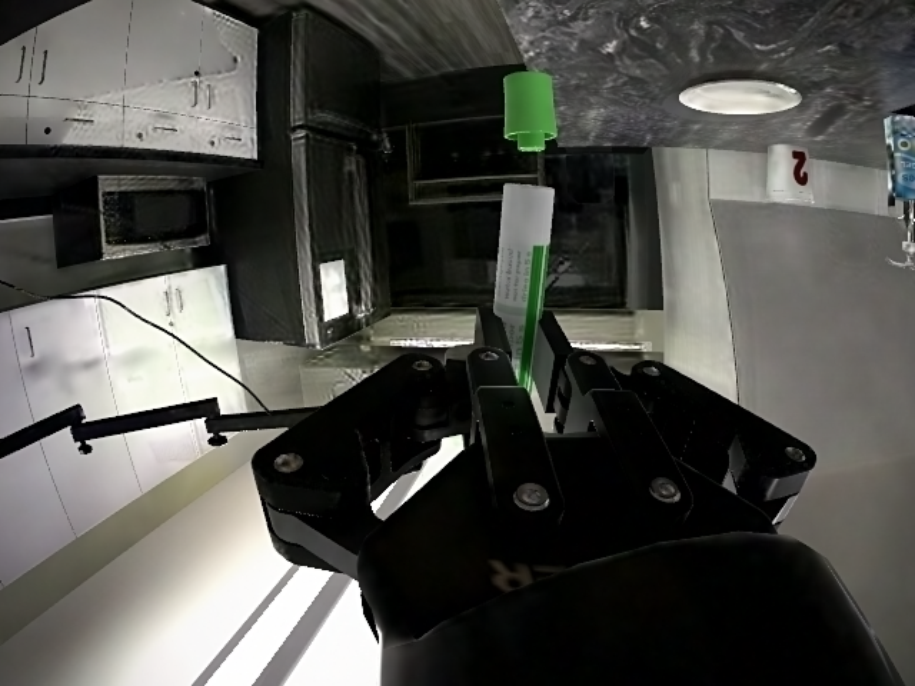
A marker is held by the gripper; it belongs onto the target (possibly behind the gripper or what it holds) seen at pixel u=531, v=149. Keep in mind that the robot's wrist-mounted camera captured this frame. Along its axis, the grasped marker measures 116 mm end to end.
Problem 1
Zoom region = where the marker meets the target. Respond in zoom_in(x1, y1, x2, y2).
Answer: zoom_in(420, 90, 590, 260)
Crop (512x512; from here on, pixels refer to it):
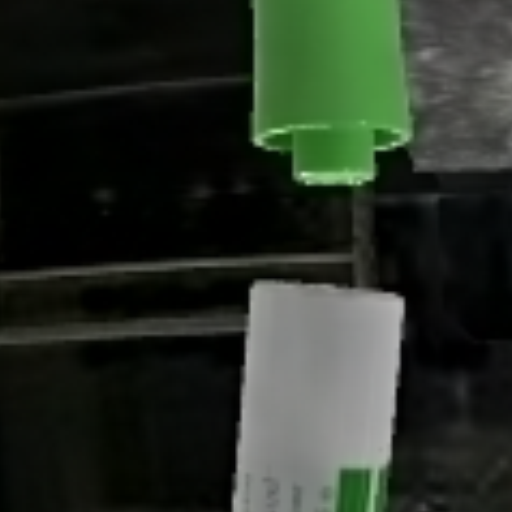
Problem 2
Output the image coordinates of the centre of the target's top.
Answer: [334, 179]
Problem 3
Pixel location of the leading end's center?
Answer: [327, 287]
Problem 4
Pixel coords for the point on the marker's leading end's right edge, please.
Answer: [404, 295]
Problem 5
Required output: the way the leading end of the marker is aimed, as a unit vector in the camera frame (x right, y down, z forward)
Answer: [0.06, -0.93, -0.36]
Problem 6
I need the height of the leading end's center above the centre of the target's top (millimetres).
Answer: 13.8
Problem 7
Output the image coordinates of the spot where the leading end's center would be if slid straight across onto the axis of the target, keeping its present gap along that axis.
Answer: [339, 294]
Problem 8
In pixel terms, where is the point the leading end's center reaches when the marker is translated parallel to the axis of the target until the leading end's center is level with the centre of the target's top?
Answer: [322, 165]
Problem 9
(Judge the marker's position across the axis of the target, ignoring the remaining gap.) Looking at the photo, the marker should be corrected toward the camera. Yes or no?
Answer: No
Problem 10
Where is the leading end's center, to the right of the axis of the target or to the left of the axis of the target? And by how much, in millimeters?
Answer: 1.3 mm left
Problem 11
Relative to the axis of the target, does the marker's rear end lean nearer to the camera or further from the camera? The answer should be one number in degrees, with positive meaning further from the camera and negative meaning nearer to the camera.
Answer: +6
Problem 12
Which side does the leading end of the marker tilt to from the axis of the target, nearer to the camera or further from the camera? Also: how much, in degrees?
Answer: 6° nearer
